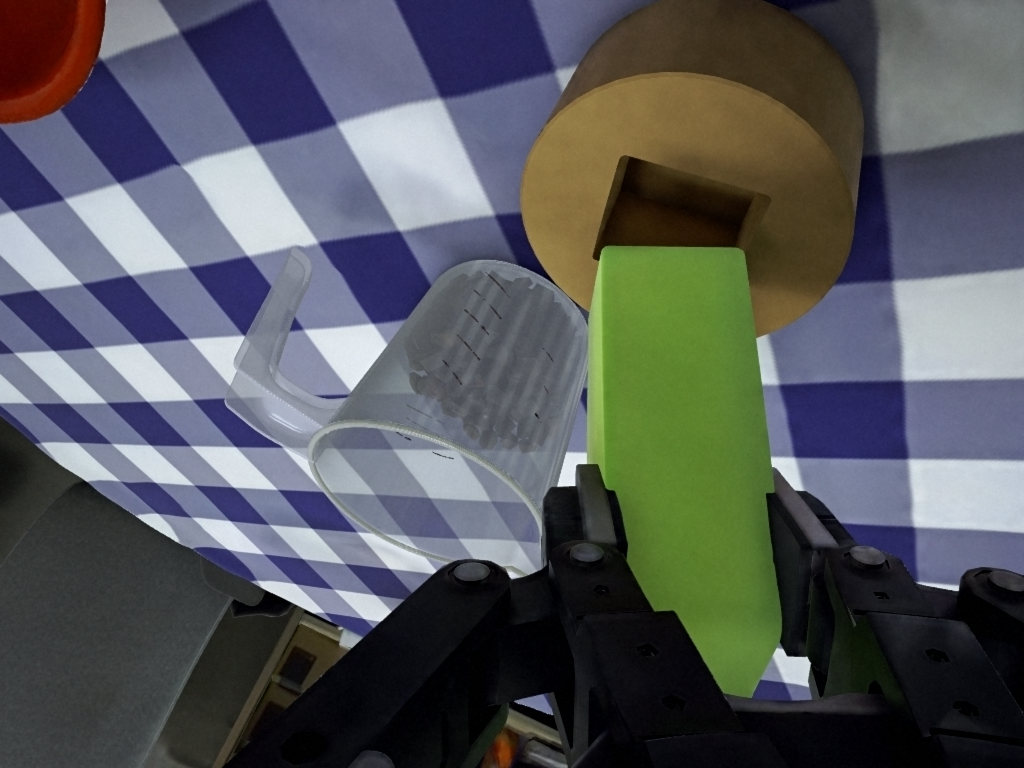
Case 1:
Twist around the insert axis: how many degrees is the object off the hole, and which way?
3°, counterclockwise
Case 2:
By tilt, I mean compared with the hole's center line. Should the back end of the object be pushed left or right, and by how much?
Left, 18°
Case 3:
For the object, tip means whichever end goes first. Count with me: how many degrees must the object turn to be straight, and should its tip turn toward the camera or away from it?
14 degrees, away from the camera.
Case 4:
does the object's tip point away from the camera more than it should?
no
